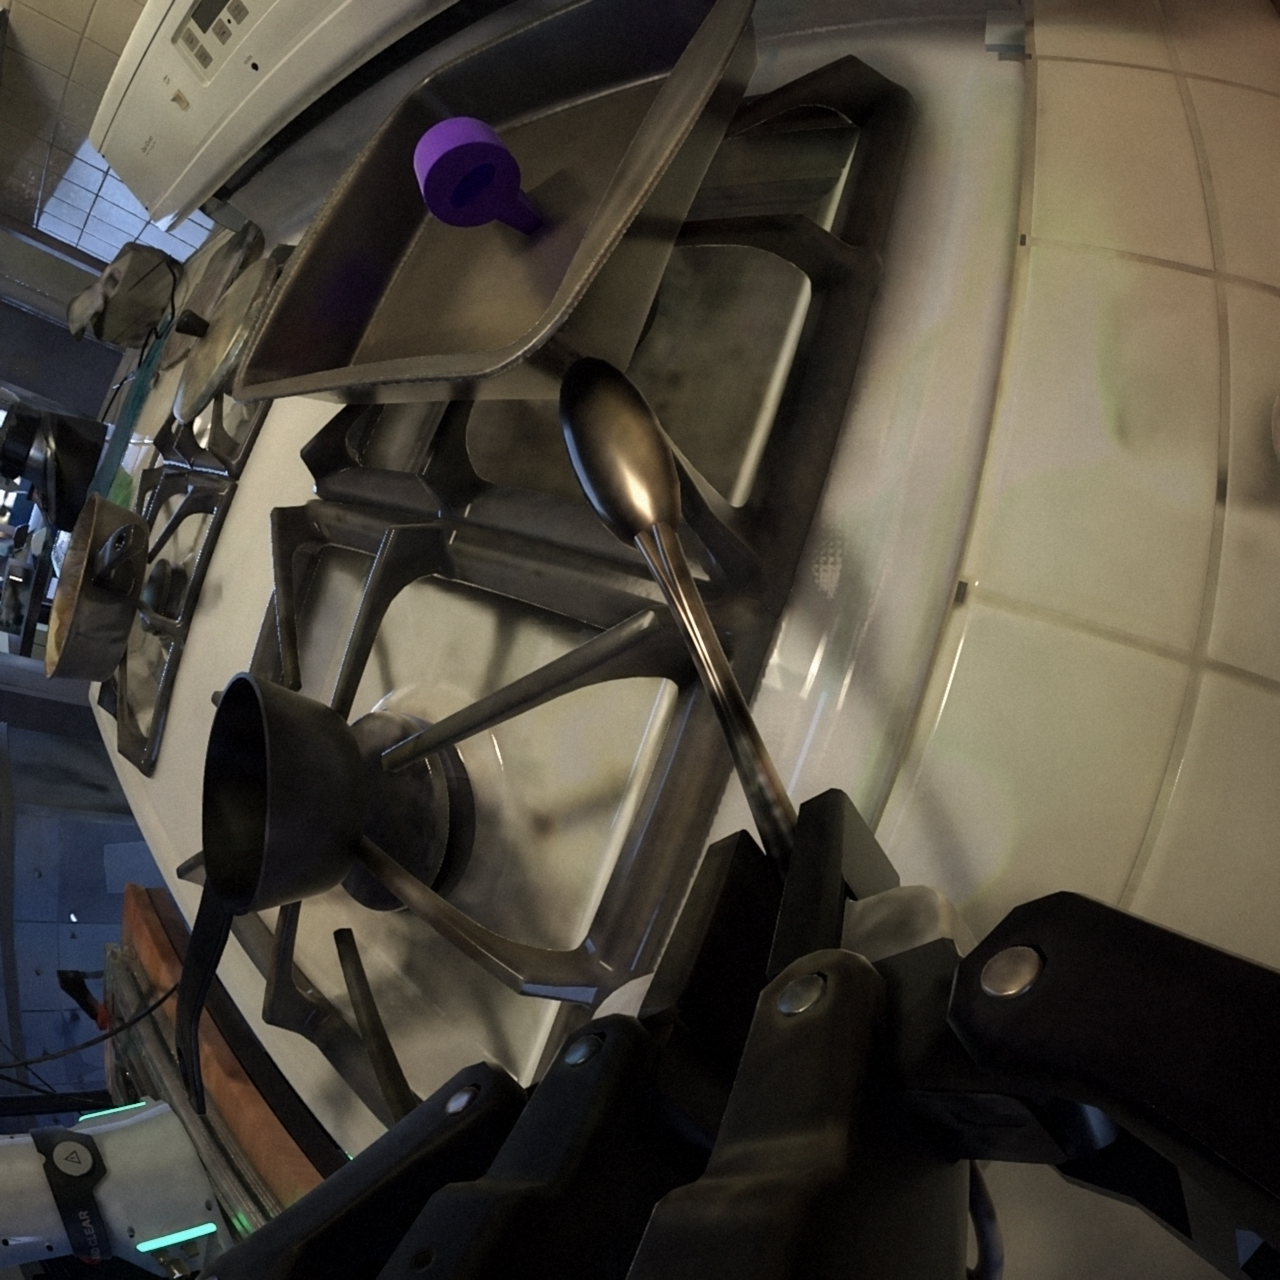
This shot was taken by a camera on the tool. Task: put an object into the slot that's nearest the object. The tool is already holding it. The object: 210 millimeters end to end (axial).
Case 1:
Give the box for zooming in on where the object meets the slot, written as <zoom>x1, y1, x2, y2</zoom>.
<zoom>130, 50, 770, 690</zoom>
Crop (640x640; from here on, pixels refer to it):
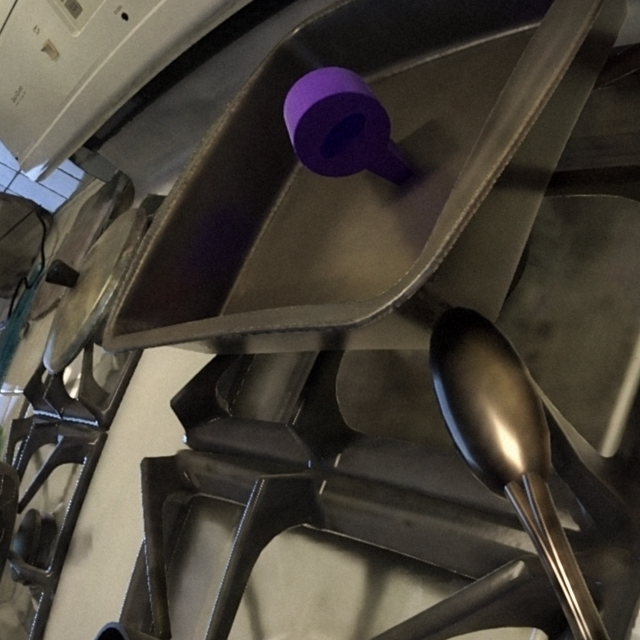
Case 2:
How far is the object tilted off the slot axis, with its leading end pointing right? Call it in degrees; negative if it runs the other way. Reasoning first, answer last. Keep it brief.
Leading end at (444, 313)
50 mm back along its center line: (518, 465)
If it were straight, that would be at (519, 465)
The difference has a component of 0.9 px left
At about 5.14 px/mm, that's 0.9 / 5.14 = 0.2 mm
Its rear end leans asin(0.2 / 50) = 0° that way
=> 0
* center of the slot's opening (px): (342, 135)
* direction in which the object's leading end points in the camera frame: [-0.35, -0.84, 0.42]
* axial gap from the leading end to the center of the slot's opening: 124.3 mm
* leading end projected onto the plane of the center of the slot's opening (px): (350, 132)
